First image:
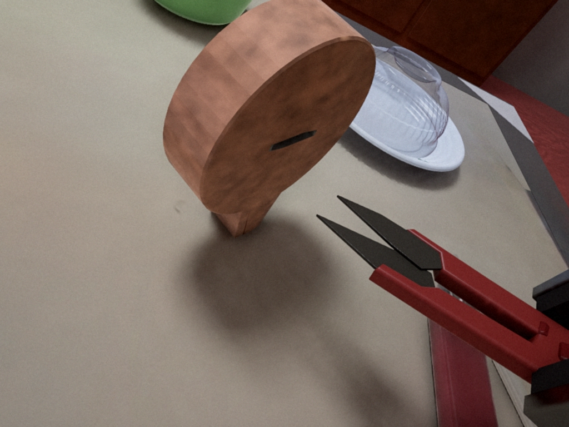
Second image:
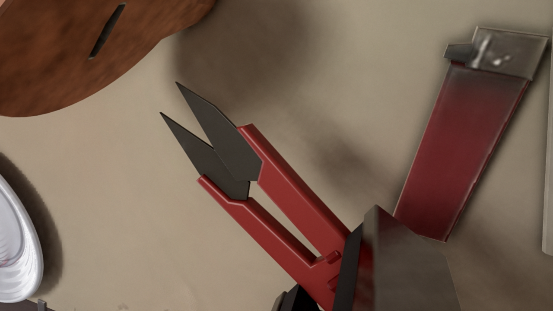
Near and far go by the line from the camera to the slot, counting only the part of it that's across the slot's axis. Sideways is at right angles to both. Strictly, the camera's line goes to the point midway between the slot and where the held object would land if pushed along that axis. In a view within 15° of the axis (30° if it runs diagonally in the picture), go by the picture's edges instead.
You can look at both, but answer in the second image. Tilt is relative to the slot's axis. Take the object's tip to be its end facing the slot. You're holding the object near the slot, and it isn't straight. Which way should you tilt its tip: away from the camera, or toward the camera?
toward

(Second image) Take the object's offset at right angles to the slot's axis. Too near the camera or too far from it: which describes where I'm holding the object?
Too far from it.

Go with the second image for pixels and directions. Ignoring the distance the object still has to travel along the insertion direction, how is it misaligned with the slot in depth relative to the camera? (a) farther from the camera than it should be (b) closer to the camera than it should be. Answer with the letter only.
a
